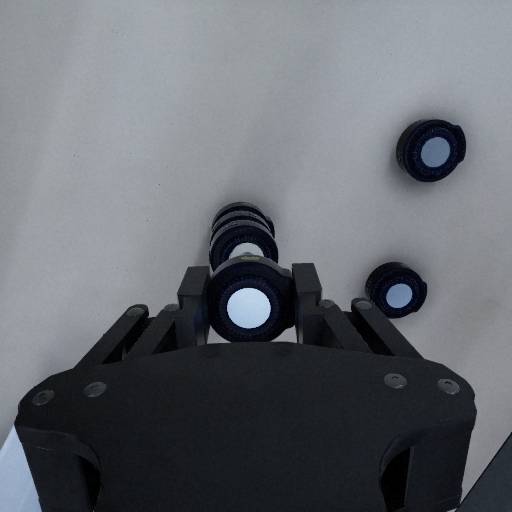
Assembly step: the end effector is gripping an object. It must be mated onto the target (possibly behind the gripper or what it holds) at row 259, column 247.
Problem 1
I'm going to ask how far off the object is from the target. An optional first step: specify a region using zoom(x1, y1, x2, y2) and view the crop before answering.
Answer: zoom(170, 190, 320, 340)
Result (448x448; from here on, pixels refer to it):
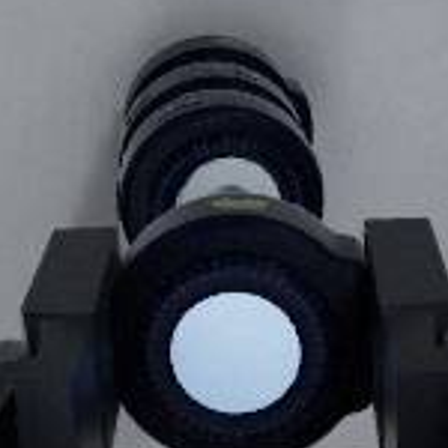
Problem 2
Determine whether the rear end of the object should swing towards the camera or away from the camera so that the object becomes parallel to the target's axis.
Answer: Away
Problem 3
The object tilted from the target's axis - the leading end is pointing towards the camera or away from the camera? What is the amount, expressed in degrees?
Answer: Away, 5 deg
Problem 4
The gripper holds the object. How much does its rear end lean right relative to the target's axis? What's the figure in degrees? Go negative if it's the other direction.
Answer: -5
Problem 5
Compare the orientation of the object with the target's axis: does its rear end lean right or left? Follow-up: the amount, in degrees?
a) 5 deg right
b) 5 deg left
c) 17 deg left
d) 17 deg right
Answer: b
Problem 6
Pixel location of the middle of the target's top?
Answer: (230, 208)
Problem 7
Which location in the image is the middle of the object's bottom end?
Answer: (246, 312)
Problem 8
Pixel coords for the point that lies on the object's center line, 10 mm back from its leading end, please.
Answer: (244, 345)
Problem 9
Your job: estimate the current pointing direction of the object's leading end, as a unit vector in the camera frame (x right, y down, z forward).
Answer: [0.01, -0.27, 0.96]
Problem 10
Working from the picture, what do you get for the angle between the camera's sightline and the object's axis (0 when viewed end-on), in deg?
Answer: 21 deg
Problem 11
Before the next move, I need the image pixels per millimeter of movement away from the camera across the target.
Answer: 6.7
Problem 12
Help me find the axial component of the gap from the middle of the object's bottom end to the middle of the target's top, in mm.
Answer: 35.3 mm
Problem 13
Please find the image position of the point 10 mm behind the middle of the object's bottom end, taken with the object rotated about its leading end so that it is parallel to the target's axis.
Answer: (254, 351)
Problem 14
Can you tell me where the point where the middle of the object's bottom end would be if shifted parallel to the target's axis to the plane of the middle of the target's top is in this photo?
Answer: (224, 207)
